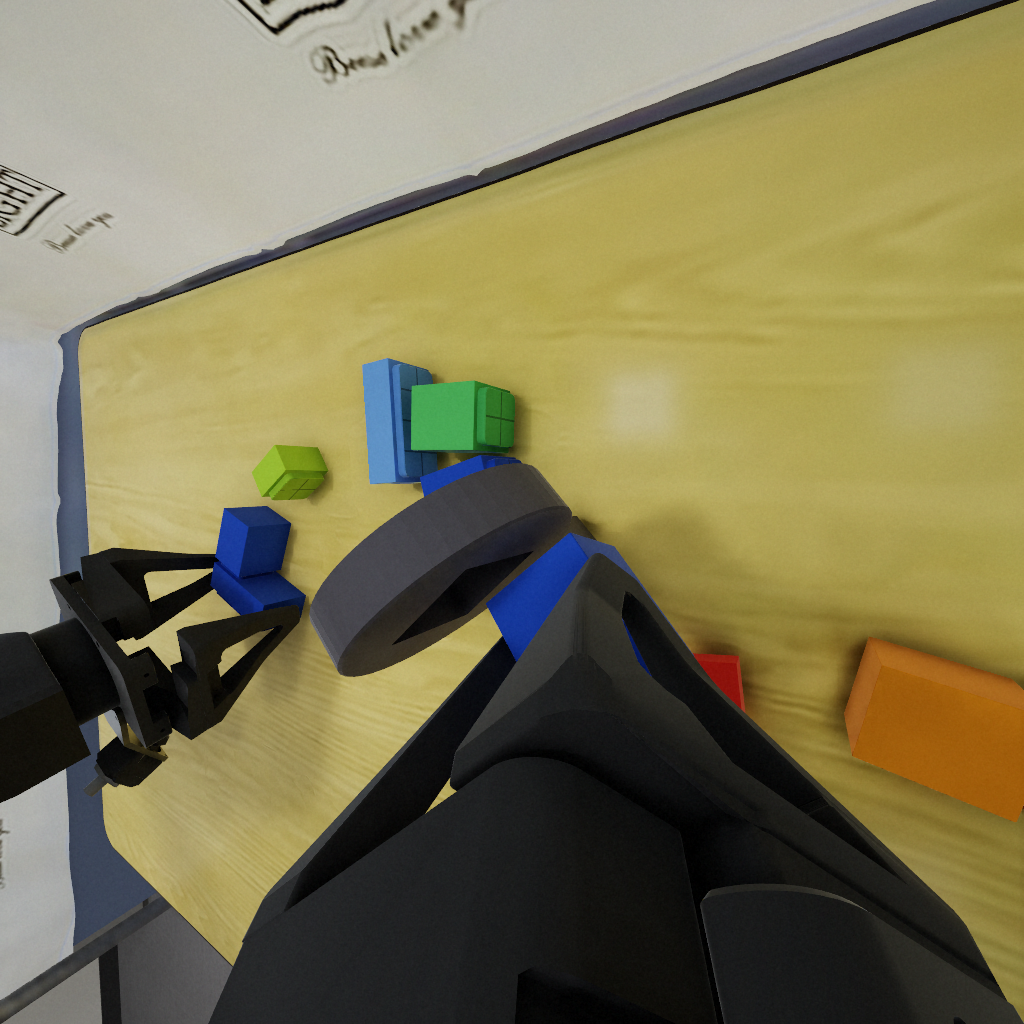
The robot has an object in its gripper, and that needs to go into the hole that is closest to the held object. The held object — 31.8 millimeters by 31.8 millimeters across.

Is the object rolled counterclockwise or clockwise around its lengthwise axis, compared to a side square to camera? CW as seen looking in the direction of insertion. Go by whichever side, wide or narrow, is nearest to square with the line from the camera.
Counterclockwise

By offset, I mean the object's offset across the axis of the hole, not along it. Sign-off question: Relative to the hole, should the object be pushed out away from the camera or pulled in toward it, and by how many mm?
Out away from the camera, 5 mm

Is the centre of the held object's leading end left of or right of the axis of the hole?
Right

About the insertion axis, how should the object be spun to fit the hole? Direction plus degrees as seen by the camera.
CCW 7°

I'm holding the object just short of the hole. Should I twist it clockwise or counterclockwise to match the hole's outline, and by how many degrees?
Counterclockwise, 7 degrees.

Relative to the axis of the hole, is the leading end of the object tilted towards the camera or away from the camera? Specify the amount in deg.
Away, 10°

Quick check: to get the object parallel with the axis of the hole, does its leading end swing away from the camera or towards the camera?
Towards

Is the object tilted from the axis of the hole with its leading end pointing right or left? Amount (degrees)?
Right, 6°

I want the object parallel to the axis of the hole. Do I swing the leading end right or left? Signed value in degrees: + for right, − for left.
-6
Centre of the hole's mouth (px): (466, 595)
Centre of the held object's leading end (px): (553, 573)
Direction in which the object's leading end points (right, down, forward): [-0.47, -0.75, 0.46]

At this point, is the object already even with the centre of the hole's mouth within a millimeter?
No
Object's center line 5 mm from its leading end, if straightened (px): (563, 586)
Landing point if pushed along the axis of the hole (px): (531, 543)
